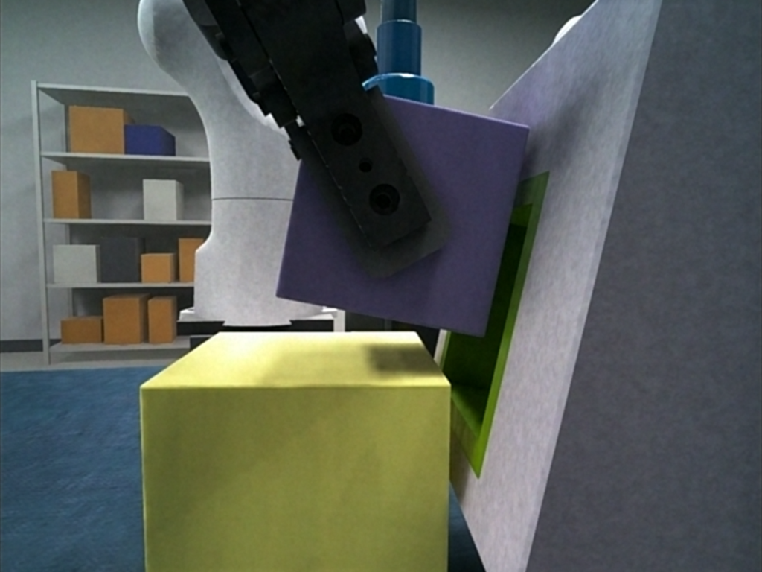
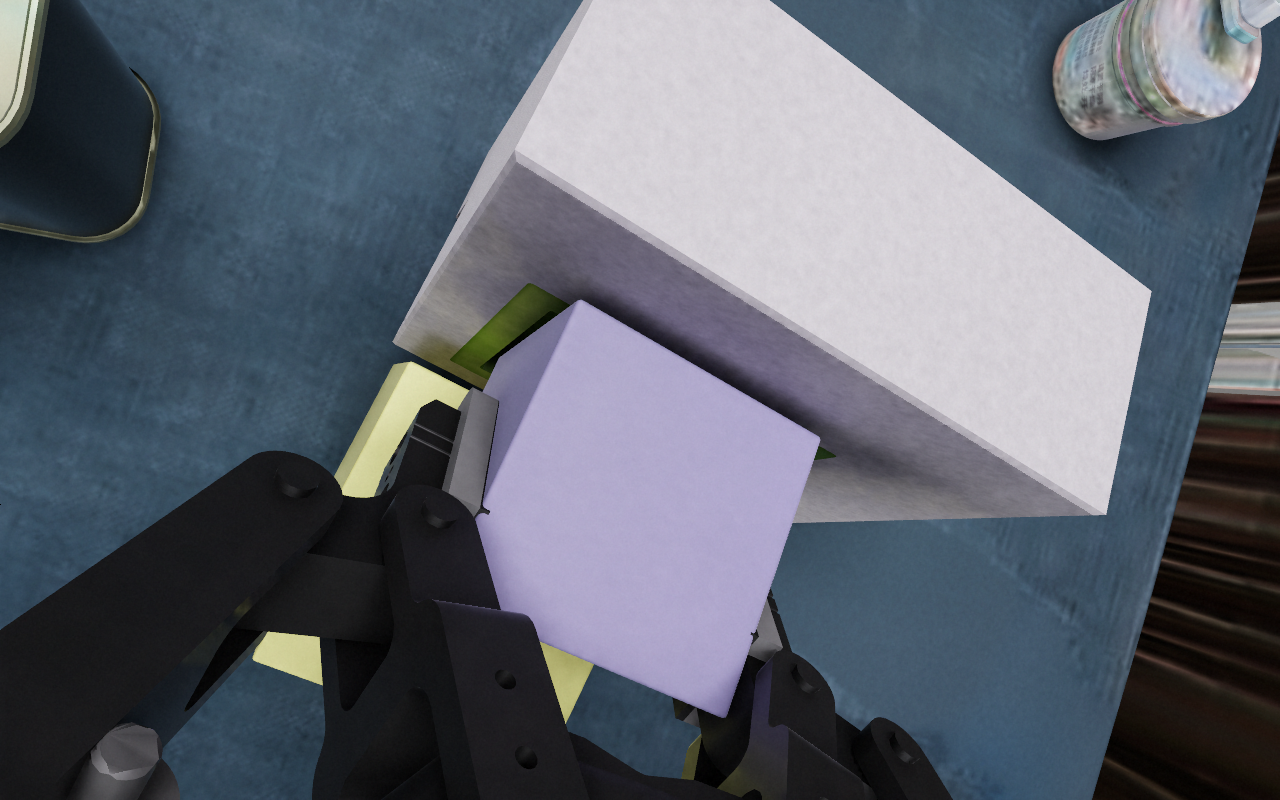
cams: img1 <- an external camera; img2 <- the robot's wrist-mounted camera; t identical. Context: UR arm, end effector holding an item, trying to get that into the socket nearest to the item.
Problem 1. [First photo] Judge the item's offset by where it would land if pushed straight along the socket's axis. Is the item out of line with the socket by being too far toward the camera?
No
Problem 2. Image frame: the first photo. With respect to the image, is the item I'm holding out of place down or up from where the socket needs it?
up
